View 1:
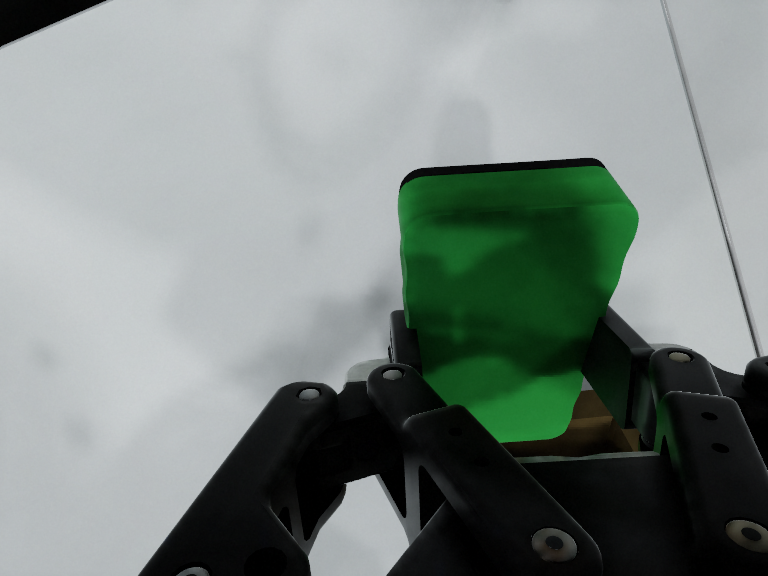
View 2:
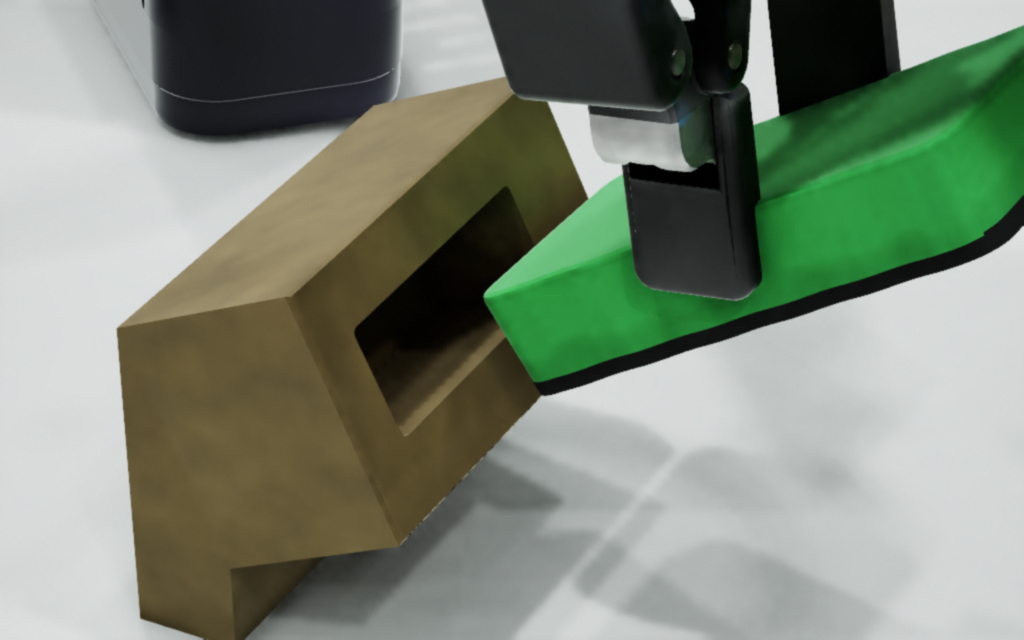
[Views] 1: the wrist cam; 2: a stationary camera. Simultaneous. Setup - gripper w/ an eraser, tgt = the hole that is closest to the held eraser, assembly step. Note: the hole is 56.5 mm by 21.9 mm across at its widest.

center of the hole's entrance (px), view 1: [550, 446]
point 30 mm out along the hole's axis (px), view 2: [594, 284]
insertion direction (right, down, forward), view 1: [0.07, 0.80, 0.59]
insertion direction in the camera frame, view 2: [-0.80, 0.14, 0.59]
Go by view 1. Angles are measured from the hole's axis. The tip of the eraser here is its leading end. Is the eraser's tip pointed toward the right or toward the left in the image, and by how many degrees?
Toward the left, 3°
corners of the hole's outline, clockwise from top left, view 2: [352, 330], [507, 183], [553, 288], [402, 441]
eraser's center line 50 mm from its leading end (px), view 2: [785, 213]
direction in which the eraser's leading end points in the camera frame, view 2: [-0.74, 0.25, 0.63]
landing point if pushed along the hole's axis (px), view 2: [537, 293]
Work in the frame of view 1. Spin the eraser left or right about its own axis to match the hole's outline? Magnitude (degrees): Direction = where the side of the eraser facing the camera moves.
right, 2°
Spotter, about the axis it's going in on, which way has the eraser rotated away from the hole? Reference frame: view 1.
Clockwise
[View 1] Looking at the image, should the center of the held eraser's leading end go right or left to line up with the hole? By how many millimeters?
right, 25.2 mm
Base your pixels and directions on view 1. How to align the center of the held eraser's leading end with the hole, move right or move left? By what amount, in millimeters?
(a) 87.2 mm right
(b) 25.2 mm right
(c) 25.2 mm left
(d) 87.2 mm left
b
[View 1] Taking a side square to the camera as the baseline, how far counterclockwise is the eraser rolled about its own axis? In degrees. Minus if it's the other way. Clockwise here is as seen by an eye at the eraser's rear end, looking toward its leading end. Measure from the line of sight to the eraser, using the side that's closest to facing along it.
16
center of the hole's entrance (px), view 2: [456, 308]
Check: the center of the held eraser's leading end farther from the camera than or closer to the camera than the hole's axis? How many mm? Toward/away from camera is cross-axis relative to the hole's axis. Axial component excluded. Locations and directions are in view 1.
farther, 0.7 mm
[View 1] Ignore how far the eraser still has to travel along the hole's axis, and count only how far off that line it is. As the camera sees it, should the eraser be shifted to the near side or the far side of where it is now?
the near side
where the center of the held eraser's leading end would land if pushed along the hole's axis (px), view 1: [481, 431]
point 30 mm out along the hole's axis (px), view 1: [561, 389]
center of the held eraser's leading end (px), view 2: [569, 287]
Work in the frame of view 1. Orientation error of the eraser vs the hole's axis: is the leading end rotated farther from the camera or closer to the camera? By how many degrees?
farther, 7°
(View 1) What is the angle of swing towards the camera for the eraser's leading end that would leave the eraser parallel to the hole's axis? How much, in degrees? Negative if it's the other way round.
7
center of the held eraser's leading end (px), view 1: [482, 419]
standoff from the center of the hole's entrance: 7.2 mm
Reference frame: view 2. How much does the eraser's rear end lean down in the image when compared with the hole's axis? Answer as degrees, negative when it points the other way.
-7
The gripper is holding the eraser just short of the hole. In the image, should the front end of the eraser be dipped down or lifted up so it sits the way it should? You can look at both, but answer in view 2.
up
